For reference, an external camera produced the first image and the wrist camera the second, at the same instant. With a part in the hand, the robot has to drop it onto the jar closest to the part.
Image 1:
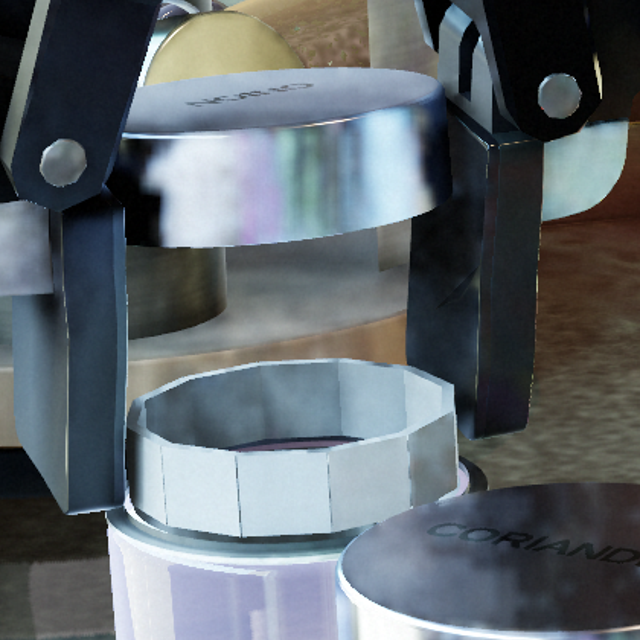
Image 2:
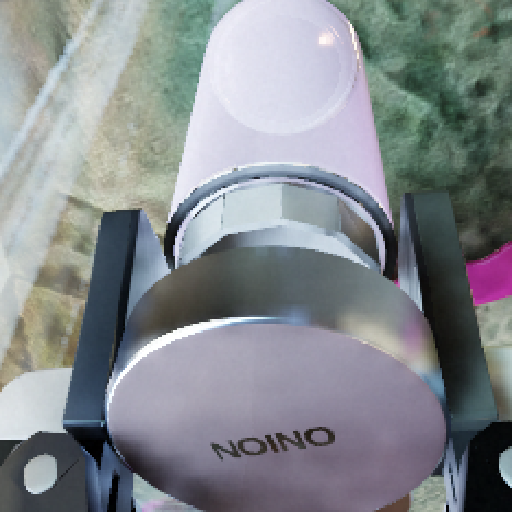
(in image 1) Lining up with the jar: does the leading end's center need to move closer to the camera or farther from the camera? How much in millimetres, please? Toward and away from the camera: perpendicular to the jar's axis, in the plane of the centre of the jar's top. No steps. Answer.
9 mm closer
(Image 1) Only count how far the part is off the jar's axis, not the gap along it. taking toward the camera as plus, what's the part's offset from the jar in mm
-9 mm
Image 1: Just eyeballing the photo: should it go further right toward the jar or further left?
It should go further right.
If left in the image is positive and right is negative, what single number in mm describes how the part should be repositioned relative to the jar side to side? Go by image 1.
-2 mm
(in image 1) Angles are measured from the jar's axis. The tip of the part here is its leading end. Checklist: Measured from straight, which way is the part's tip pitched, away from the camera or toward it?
The tip is pitched 3° toward the camera.
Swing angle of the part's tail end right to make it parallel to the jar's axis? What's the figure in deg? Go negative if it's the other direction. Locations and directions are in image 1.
+1
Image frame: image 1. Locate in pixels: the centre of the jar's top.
(291, 404)
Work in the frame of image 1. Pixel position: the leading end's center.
(261, 207)
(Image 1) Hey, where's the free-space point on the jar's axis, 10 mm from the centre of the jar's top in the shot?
(286, 318)
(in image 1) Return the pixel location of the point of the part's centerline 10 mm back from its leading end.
(253, 120)
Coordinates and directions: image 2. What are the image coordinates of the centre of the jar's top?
(277, 301)
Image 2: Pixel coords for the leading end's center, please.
(276, 364)
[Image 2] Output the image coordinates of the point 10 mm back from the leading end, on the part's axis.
(273, 423)
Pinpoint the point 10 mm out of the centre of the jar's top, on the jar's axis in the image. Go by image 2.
(277, 346)
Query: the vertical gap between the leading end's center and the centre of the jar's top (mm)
21
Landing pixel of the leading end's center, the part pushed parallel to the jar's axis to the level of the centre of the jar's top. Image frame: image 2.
(278, 262)
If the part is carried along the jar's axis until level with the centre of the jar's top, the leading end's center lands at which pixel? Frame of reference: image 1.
(273, 383)
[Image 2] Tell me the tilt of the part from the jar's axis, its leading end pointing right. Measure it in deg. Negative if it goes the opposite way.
+1
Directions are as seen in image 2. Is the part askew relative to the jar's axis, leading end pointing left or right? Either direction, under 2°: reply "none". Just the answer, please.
none
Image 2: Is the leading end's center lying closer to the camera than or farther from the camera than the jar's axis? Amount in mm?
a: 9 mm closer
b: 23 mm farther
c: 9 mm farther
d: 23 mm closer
a
